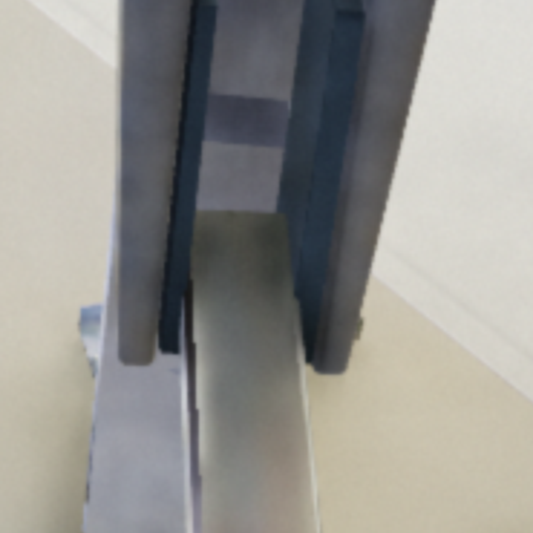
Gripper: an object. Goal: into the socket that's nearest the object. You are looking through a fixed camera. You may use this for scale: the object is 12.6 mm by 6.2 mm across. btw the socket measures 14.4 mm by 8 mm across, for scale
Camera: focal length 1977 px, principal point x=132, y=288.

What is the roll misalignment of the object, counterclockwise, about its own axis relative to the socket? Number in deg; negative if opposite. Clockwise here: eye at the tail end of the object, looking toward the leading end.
1

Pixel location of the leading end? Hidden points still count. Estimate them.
x=233, y=231

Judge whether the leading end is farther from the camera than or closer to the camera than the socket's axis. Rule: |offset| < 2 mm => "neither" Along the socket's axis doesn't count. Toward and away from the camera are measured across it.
closer

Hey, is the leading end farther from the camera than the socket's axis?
no

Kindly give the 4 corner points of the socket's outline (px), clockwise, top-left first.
x=179, y=90, x=297, y=101, x=288, y=148, x=173, y=138

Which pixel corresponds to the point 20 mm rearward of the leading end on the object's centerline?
x=241, y=357

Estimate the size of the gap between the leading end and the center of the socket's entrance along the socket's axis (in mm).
22.8

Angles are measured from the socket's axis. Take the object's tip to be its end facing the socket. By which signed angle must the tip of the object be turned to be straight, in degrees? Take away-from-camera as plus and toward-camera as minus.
-3°

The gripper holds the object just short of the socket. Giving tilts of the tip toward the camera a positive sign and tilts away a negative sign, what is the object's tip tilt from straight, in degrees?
-3°

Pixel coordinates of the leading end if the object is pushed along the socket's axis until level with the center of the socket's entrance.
x=236, y=96

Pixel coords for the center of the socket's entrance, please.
x=234, y=120

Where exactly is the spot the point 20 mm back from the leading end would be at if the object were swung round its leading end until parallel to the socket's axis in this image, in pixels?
x=229, y=364

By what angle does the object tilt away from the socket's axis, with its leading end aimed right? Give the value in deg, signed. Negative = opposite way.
-4

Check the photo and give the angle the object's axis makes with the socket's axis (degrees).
5
